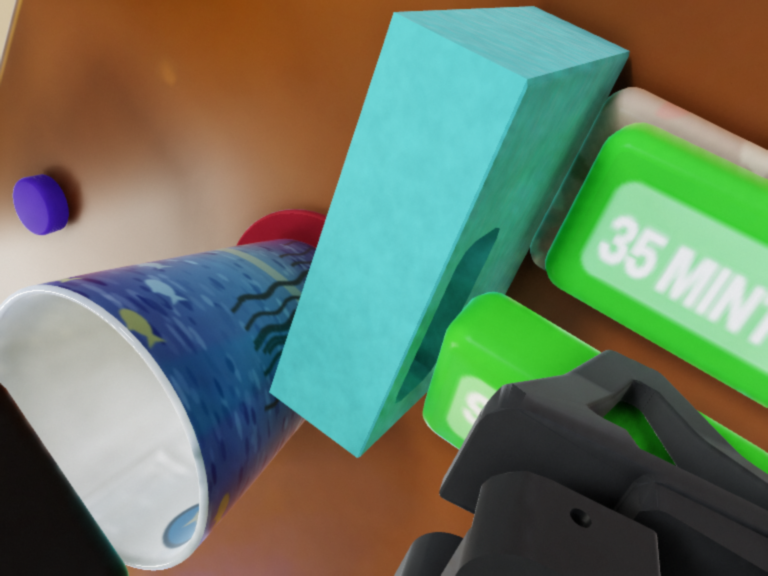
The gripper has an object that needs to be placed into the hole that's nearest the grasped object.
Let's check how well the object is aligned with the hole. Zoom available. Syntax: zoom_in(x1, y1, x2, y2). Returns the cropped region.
zoom_in(250, 120, 650, 520)
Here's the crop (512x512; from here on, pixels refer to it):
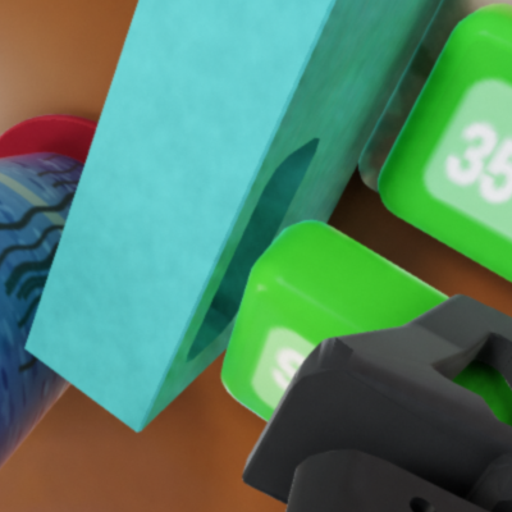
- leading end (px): (250, 300)
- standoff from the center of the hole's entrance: 5.2 mm
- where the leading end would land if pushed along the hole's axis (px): (230, 286)
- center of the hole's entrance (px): (251, 253)
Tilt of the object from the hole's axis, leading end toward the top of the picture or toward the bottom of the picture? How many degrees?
0 degrees
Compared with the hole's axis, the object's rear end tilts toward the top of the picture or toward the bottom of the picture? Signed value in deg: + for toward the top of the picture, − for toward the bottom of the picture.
0
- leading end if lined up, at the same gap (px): (271, 267)
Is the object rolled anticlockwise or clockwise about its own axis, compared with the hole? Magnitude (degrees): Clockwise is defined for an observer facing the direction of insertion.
anticlockwise, 21 degrees
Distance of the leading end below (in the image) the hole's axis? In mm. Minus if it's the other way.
8.1
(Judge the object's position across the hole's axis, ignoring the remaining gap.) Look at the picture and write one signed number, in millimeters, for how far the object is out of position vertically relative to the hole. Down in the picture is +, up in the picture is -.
+8.1 mm
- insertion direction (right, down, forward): [-0.80, -0.52, 0.30]
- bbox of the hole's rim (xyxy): [179, 129, 326, 372]
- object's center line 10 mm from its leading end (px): (291, 326)
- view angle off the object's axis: 80 degrees
